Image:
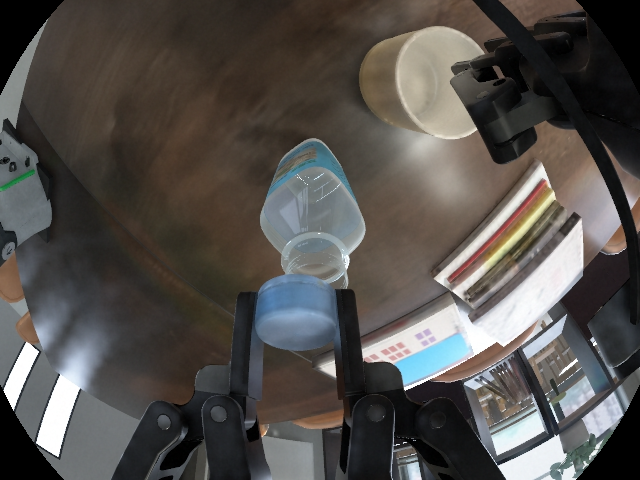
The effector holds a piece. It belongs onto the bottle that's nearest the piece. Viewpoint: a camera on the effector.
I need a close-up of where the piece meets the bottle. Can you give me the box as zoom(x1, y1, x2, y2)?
zoom(200, 200, 380, 380)
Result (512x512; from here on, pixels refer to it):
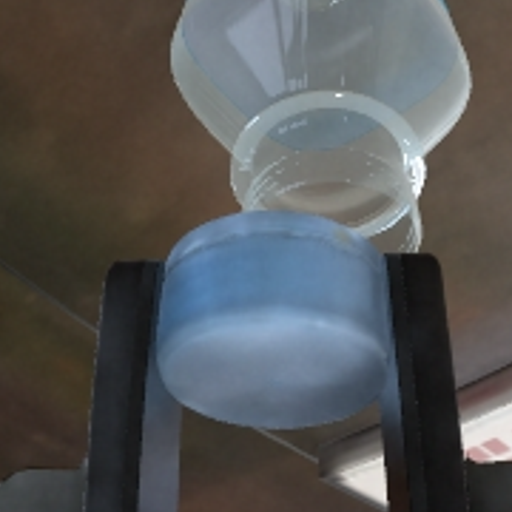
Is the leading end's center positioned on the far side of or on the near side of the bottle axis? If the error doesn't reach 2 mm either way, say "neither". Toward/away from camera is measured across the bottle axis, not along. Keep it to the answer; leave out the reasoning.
neither
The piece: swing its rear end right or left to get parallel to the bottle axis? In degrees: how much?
0°
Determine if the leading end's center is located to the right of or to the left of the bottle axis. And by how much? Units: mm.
8 mm left
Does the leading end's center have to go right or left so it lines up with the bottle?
right
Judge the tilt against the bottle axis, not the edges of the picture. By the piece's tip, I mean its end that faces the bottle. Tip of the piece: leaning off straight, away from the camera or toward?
Toward
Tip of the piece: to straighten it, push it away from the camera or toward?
Away
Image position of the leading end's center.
[276, 283]
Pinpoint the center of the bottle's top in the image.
[331, 245]
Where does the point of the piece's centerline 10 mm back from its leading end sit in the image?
[274, 344]
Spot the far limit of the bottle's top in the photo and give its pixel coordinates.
[329, 303]
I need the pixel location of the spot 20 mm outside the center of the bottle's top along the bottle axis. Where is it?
[337, 356]
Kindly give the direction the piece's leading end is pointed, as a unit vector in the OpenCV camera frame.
[-0.04, -0.63, 0.77]
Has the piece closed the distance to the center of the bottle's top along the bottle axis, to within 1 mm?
no
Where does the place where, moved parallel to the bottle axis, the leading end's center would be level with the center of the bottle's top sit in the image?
[277, 242]
